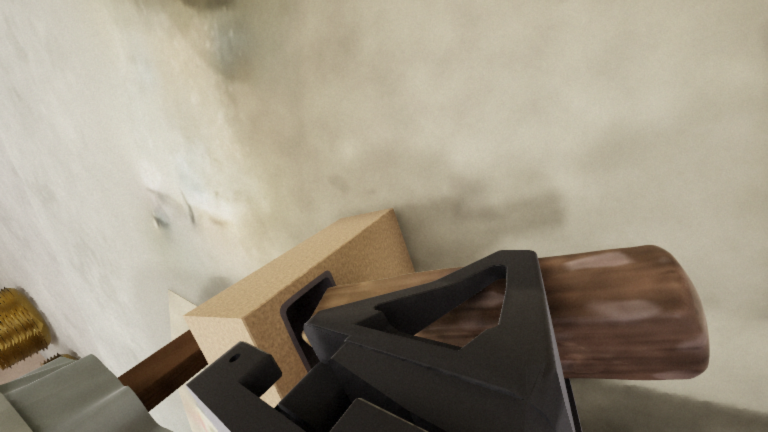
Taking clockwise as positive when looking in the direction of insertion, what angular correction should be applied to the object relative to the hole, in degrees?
17.6°
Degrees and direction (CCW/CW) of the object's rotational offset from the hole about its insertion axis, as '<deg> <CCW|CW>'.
17.6 CCW
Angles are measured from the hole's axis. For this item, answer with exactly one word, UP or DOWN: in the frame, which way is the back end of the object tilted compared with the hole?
UP
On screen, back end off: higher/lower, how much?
Higher, 5.3°
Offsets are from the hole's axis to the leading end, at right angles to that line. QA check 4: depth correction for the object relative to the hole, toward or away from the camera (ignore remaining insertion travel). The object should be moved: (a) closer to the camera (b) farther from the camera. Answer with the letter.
a
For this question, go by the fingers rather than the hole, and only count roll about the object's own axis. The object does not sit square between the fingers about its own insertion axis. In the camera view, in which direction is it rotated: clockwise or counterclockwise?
Counterclockwise
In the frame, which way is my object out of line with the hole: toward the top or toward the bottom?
bottom
